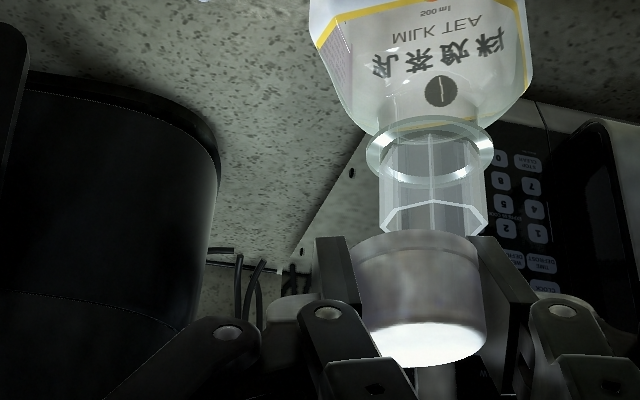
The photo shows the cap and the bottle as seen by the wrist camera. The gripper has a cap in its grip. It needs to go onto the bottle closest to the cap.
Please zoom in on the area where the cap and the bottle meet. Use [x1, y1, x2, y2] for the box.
[300, 90, 610, 400]
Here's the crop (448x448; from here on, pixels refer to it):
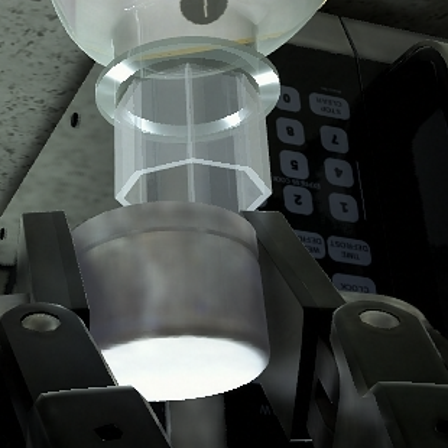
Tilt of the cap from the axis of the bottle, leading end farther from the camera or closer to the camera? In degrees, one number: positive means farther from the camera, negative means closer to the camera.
0
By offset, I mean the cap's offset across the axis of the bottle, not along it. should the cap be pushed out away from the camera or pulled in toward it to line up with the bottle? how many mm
pushed out away from the camera, 3.5 mm
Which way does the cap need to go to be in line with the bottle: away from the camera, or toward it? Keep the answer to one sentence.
It needs to go away from the camera.
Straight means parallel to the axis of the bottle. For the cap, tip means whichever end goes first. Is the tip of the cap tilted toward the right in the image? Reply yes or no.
no
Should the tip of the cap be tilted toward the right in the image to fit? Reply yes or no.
yes
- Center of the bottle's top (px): (192, 196)
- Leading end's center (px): (158, 243)
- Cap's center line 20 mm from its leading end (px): (169, 360)
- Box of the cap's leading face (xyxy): [62, 200, 256, 280]
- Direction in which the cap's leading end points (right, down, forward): [-0.02, -0.87, 0.50]
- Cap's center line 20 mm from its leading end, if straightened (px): (162, 361)
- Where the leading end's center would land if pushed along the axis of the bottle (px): (156, 188)
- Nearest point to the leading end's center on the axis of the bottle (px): (195, 251)
